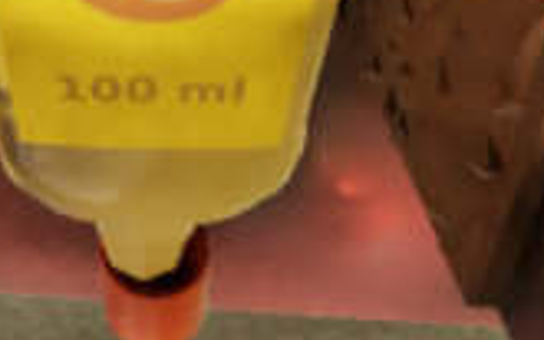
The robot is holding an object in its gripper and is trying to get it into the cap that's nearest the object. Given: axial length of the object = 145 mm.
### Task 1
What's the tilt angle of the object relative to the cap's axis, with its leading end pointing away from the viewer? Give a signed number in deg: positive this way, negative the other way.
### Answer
7

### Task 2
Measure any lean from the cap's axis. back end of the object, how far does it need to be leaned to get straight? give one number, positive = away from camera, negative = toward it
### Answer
+7°

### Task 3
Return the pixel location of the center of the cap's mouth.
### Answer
(154, 243)

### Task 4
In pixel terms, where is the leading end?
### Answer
(143, 234)

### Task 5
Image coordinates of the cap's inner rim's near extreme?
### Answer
(154, 291)

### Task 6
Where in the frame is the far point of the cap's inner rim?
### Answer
(154, 201)

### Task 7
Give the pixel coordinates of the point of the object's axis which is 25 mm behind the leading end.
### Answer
(145, 159)

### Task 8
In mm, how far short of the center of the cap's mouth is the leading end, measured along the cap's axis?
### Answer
3 mm

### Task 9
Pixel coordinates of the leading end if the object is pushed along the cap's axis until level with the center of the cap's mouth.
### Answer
(143, 243)
